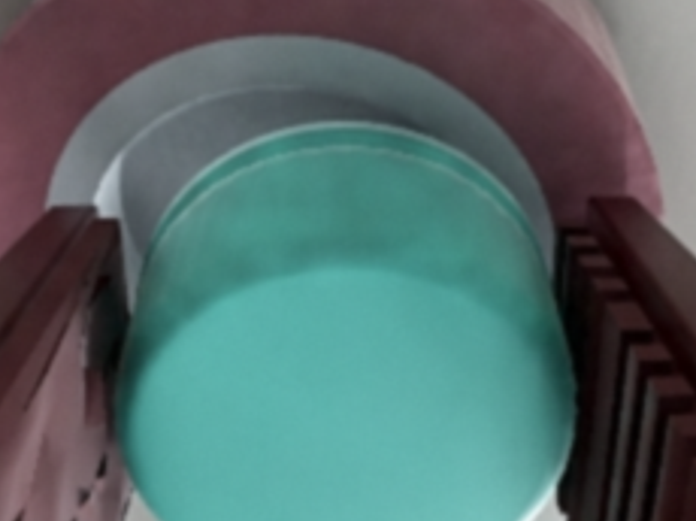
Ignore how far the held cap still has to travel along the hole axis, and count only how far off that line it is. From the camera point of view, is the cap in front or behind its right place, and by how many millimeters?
In front, 1 mm

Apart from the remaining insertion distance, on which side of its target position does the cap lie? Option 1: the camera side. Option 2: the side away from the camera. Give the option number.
1

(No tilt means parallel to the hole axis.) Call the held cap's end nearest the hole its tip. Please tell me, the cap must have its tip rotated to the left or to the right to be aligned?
To the right.

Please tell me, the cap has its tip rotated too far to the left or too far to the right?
Too far to the left.

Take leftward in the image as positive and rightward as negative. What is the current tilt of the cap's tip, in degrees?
4°

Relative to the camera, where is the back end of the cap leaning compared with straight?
Toward the camera

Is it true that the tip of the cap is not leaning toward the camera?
Yes

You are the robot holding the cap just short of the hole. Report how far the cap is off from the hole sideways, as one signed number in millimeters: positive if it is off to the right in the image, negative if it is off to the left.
+5 mm

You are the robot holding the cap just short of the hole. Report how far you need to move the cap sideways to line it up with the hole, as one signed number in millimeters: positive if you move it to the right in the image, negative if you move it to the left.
-5 mm
